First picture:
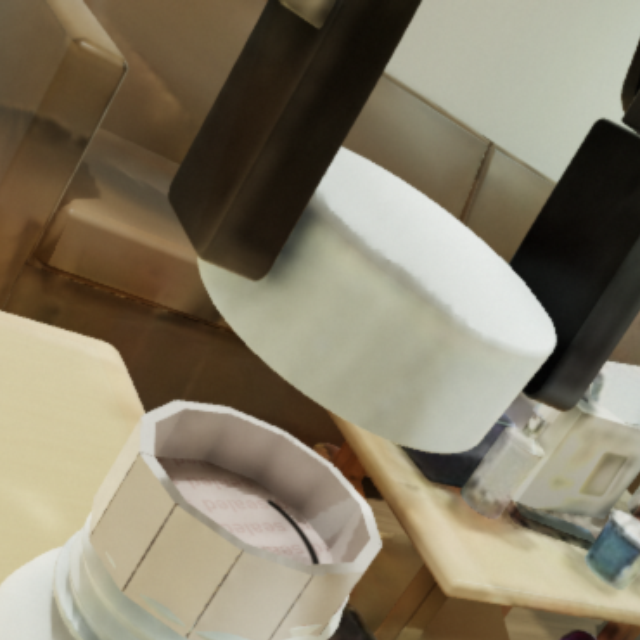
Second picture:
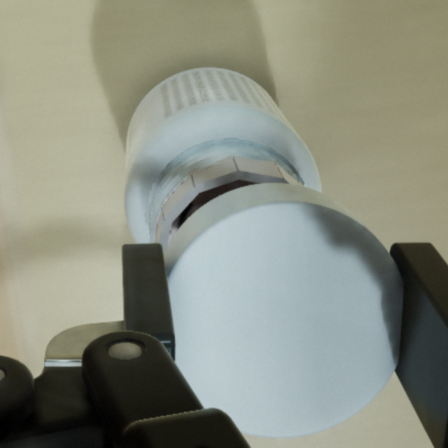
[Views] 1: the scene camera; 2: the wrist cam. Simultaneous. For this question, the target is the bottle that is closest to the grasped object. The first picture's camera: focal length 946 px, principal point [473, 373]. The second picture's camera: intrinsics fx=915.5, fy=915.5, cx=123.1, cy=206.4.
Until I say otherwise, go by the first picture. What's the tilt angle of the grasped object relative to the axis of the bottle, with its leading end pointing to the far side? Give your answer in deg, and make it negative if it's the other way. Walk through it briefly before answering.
If it were straight, the grasped object would be seen about 74° from end-on
It's seen about 68° from end-on
Its rear end leans 74 - 68 = 6° to the near side, so its leading end points to the far side
So: 6
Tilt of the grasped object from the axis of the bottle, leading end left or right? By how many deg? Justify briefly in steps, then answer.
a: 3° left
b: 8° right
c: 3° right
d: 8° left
Leading end at [349, 337]
10 mm back along its center line: [392, 278]
If it were straight, that would be at [389, 274]
The difference has a component of 4.6 px right
At about 7.8 px/mm, that's 4.6 / 7.8 = 0.6 mm
Its rear end leans asin(0.6 / 10) = 3° that way, so its leading end points left
So: a
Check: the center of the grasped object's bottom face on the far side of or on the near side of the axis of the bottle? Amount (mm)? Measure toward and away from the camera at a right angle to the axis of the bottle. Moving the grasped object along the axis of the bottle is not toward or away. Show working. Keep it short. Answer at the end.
The first picture: leading end at [349, 337], bottle at [265, 482]
The second picture: leading end at [269, 295], bottle at [242, 253]
Let g be the gap along the axis, d the offset away from the first picture's camera, and s the offset to the right in the first picture
s ≈ -1.1 mm
In the first picture it looks 21.7 mm out along the axis: 0.9 g + 0.44 d = 21.7
In the second picture it looks 2.4 mm across the axis (right is positive): -0.76 d - 0.65 s = 2.4
Solving: g = 25.2 mm, d = -2.2 mm
So: Near side, 2.2 mm
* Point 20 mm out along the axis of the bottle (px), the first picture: [338, 369]
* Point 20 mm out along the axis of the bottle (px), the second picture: [254, 290]
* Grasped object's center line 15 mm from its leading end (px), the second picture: [282, 321]
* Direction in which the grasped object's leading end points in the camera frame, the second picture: [0.01, -0.21, 0.98]
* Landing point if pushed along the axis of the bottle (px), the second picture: [252, 247]
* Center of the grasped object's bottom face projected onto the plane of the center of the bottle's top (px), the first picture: [255, 484]
